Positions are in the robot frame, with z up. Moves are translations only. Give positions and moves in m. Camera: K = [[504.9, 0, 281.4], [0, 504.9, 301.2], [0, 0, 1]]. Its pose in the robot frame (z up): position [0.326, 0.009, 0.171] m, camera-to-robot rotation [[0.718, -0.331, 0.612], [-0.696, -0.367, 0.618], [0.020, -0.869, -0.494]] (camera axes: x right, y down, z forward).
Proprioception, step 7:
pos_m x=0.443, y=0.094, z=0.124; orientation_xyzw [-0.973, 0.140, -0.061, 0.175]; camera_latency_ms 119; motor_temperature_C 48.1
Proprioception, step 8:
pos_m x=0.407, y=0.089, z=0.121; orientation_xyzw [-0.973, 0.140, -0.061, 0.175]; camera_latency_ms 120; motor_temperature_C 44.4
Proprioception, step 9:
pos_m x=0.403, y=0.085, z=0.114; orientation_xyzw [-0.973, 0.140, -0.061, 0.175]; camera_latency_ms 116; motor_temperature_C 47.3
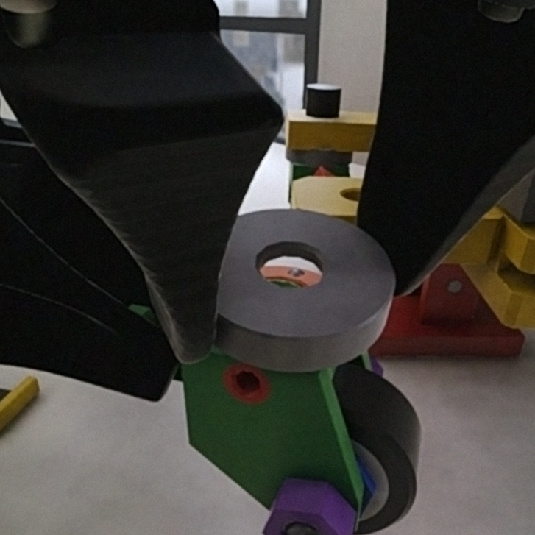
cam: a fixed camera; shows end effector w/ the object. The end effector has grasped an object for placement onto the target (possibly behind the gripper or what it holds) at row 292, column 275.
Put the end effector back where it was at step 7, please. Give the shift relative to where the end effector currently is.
x=0.040, y=0.009, z=0.010
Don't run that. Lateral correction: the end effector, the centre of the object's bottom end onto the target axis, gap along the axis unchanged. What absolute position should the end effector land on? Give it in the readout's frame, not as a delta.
x=0.413, y=0.101, z=0.114
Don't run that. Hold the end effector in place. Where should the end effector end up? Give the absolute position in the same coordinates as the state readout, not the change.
x=0.403, y=0.085, z=0.114
